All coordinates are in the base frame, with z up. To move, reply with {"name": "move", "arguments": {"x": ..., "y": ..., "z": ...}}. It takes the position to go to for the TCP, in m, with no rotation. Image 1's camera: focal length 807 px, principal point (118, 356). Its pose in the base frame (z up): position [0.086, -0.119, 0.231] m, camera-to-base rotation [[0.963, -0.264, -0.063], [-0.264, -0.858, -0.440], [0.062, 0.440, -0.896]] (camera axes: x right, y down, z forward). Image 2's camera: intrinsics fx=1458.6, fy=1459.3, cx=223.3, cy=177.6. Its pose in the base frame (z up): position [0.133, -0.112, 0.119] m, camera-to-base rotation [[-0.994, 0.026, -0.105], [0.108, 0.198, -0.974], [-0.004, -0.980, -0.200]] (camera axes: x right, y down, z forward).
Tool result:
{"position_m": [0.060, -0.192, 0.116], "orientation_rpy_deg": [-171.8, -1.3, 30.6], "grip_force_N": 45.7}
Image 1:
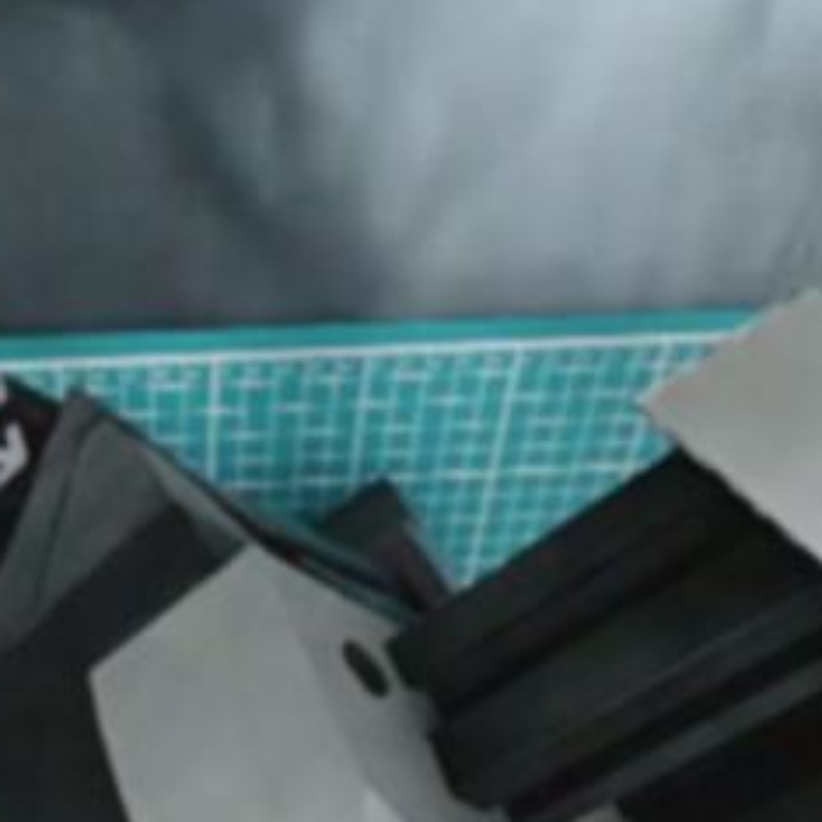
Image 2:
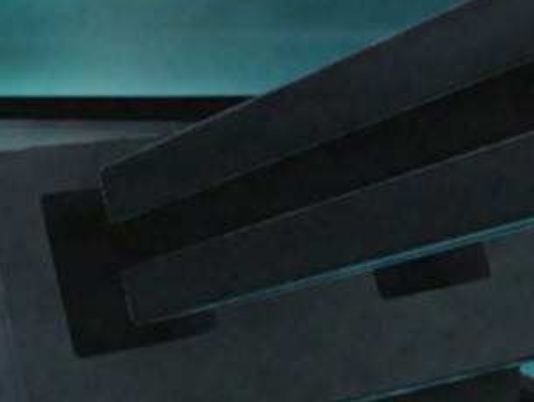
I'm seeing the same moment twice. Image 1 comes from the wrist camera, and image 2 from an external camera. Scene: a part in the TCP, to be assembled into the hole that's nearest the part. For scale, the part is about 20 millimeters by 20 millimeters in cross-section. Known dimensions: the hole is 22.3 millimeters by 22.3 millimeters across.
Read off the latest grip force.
45.7 N

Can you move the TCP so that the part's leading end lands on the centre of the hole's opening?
{"name": "move", "arguments": {"x": 0.066, "y": -0.204, "z": 0.109}}
